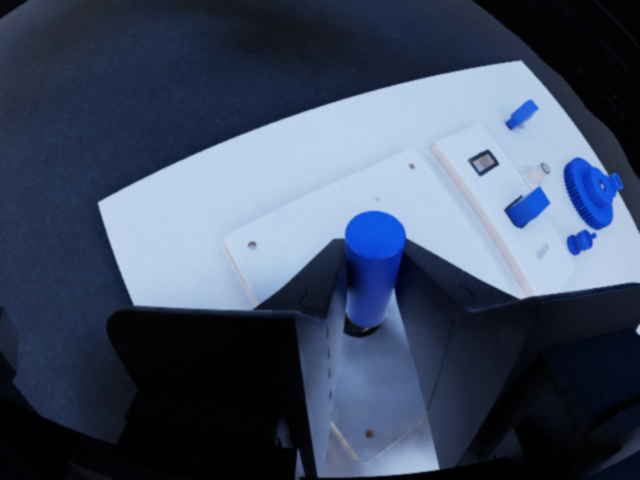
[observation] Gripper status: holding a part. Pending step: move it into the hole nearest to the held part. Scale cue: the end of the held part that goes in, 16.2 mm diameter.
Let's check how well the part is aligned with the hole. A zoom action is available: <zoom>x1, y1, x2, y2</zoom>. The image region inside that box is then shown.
<zoom>280, 200, 470, 390</zoom>
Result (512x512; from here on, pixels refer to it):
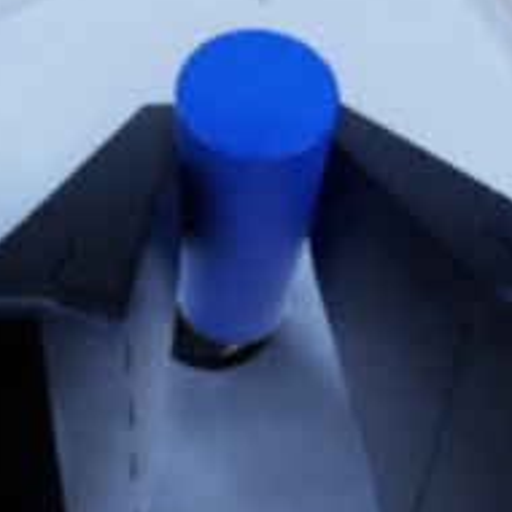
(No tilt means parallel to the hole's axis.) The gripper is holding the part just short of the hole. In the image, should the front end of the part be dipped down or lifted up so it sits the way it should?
up
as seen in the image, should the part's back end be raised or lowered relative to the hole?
it should be lowered.
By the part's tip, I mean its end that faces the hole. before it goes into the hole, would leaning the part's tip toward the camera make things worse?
no
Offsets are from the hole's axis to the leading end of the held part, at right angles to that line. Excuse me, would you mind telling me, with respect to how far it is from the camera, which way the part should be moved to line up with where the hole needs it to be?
Nearer the camera
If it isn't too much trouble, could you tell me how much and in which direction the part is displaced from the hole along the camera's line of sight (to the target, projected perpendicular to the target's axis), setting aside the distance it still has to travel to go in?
1.6 mm away from the camera
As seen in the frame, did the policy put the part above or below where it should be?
Below
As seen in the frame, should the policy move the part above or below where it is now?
Above
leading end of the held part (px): (233, 295)
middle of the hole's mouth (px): (211, 299)
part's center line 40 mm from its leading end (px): (250, 143)
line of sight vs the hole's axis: 19.1 degrees
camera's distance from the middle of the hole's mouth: 13.2 cm
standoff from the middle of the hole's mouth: 4.7 mm
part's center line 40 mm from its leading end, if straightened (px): (356, 242)
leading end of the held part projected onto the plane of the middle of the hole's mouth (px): (223, 299)
